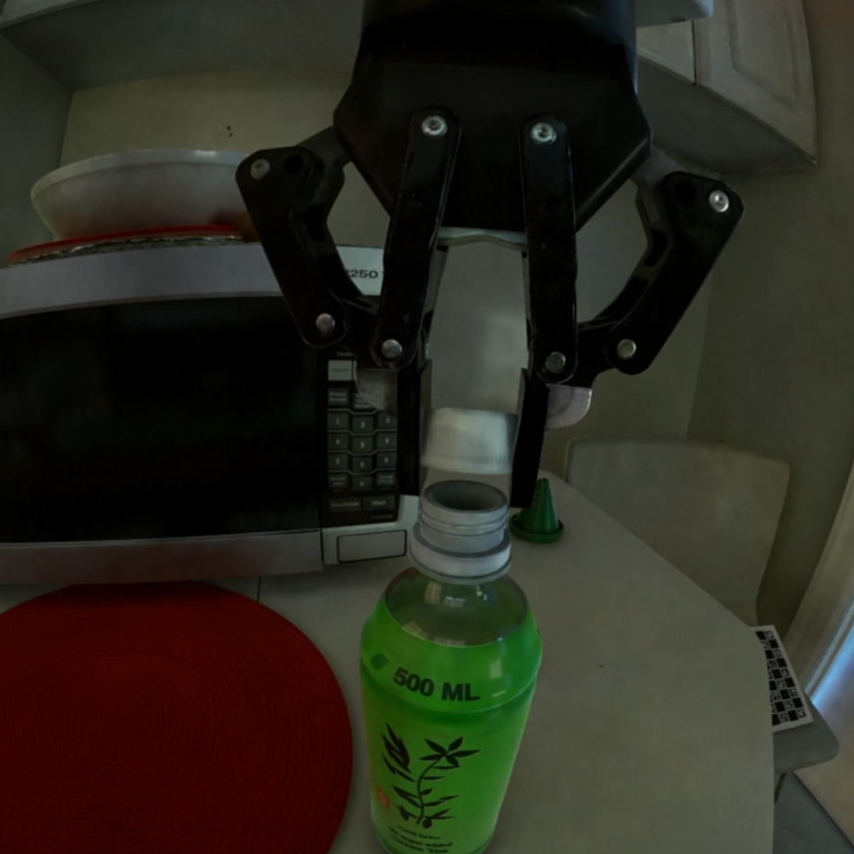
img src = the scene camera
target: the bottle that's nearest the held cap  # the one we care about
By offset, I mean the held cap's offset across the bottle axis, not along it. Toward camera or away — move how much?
3.7 mm toward the camera.
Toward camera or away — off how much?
3.7 mm away from the camera.
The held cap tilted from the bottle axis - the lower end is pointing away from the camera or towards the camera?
Towards
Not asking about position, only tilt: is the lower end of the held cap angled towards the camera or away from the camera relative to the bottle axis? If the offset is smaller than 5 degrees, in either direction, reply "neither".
Towards
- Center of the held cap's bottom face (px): x=467, y=468
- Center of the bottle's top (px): x=465, y=495
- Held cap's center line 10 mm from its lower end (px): x=470, y=434
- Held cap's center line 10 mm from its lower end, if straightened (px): x=470, y=436
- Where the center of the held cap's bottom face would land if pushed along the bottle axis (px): x=465, y=490
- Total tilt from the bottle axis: 14.3 degrees
